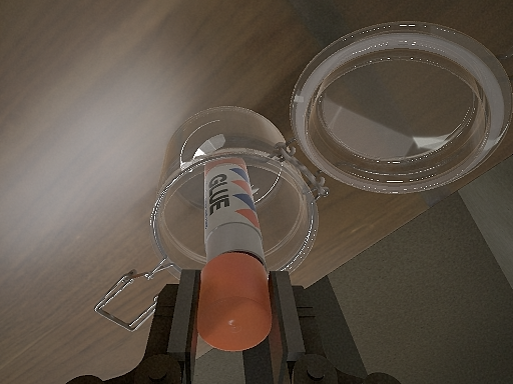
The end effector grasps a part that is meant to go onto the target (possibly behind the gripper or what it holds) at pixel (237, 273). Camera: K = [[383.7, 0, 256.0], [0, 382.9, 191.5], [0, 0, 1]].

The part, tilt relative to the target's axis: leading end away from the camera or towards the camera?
away
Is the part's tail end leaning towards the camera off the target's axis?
yes
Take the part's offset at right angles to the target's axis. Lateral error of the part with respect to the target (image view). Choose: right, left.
Left
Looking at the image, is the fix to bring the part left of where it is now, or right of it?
The fix is to bring it right.
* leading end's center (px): [233, 279]
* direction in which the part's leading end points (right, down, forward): [-0.06, -0.44, 0.89]
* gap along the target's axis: 3.9 mm
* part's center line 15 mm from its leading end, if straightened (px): [236, 307]
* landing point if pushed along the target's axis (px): [233, 273]
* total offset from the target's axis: 1.6 mm
